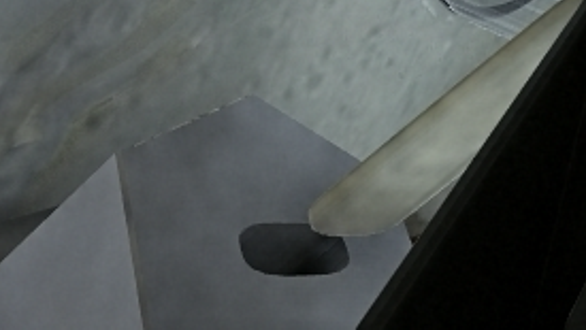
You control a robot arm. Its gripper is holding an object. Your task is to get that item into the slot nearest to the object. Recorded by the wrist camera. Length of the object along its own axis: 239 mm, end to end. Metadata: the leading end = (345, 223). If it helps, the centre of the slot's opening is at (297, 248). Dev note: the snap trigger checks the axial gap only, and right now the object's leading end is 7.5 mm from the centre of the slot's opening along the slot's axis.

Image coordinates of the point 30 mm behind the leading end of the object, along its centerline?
(473, 119)
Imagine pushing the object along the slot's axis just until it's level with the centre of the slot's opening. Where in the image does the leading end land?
(314, 251)
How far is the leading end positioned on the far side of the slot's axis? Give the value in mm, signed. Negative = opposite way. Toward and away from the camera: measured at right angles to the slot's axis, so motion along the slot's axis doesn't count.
+2.5
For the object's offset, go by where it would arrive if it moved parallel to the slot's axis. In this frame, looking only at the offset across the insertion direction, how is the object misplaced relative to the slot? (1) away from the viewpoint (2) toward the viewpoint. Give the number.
1
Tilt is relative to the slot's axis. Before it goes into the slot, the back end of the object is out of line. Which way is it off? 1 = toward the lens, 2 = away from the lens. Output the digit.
1
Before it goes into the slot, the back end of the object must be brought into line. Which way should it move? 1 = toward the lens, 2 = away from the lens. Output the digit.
2
